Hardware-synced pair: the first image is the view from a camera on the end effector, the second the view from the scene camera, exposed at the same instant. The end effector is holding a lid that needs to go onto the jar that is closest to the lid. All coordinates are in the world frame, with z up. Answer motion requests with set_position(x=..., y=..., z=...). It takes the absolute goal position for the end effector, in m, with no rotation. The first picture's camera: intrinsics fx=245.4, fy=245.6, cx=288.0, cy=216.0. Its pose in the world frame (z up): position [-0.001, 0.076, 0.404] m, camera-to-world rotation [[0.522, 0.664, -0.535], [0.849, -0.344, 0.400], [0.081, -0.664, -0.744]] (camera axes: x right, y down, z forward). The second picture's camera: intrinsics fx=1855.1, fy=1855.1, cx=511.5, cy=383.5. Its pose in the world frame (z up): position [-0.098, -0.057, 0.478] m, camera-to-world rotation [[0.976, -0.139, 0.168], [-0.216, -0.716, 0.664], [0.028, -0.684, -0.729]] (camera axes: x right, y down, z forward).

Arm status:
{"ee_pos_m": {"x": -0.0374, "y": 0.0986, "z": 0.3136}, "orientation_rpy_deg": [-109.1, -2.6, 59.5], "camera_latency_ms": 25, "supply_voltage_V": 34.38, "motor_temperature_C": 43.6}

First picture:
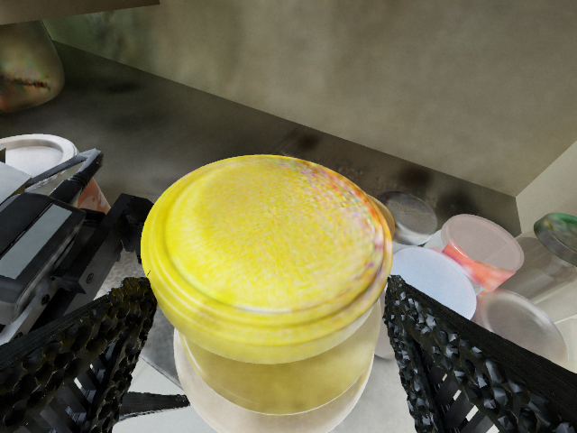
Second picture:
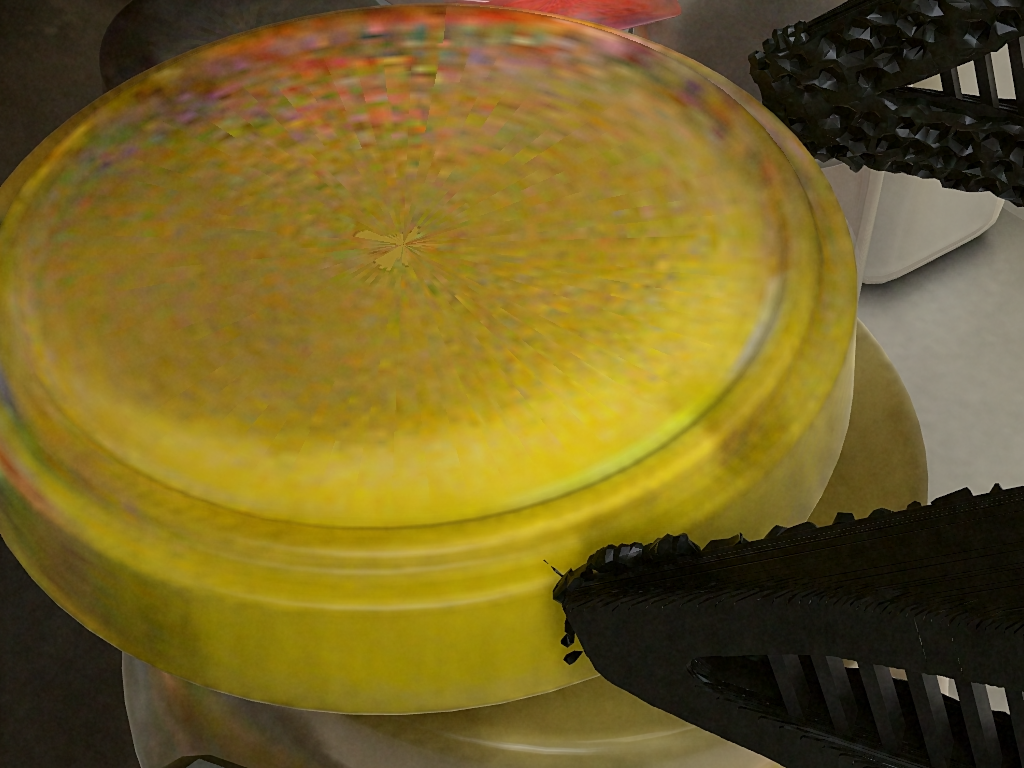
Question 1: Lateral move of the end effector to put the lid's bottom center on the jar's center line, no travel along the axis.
set_position(x=-0.0198, y=0.0947, z=0.3136)
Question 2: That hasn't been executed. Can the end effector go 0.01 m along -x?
set_position(x=-0.0474, y=0.0986, z=0.3136)
